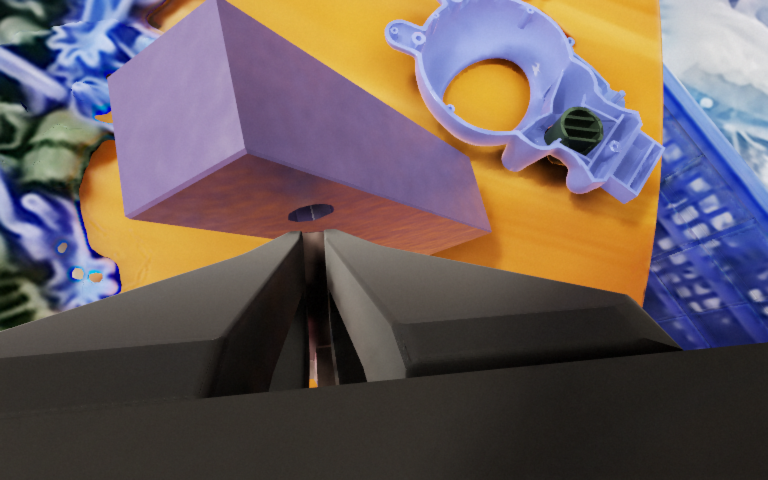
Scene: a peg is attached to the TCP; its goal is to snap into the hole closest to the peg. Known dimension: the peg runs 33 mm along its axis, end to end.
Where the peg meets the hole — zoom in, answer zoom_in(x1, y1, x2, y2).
zoom_in(190, 190, 430, 430)
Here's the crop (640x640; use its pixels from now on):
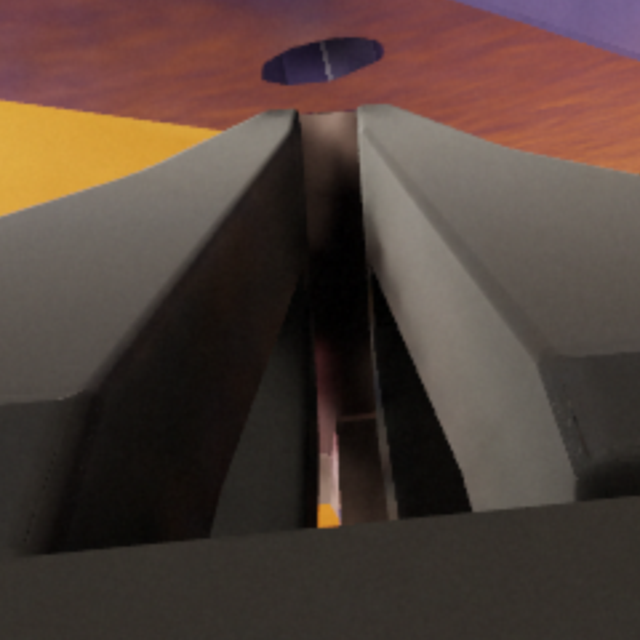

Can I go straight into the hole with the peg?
Not yet. Tilt the peg's back end 9° to the right and 18° nearer to the camera, pivoting on its leading end. Then guide it straight in.

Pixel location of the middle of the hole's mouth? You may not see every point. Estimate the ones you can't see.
(322, 62)

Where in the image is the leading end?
(328, 112)

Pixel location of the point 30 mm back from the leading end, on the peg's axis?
(352, 486)

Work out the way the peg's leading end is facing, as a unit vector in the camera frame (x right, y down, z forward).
[-0.06, -1.00, -0.04]

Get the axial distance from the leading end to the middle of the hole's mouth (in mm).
4.2 mm

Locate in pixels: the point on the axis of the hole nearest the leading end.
(333, 111)
